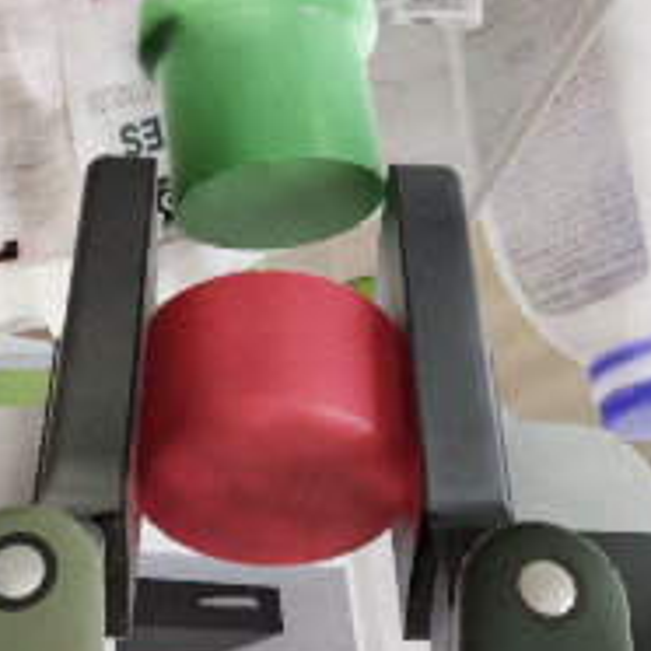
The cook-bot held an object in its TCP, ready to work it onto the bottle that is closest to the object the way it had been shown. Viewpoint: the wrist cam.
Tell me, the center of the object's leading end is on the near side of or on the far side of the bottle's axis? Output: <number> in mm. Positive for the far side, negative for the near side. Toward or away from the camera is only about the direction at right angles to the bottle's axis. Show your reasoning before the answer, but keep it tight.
Leading end at [270, 354], bottle at [280, 207]
Gap along the axis ≈ 15.3 mm
Pushed straight on, it lands at [251, 201]
Its miss has a component of 10.1 px to the near side
Scale that way ≈ 4.35 px/mm
Offset = 10.1 / 4.35 = 2.3 mm
So: -2.3
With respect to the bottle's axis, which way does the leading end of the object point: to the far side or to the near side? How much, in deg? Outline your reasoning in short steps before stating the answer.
If it were straight, the object would be seen about 71° from end-on
It's seen about 53° from end-on
Its back end leans 71 - 53 = 18° to the near side, so its leading end points to the far side
So: Far side, 18°
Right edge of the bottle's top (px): [386, 192]
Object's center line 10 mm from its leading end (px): [268, 452]
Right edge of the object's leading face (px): [403, 350]
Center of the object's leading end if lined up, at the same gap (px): [301, 359]
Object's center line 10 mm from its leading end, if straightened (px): [285, 467]
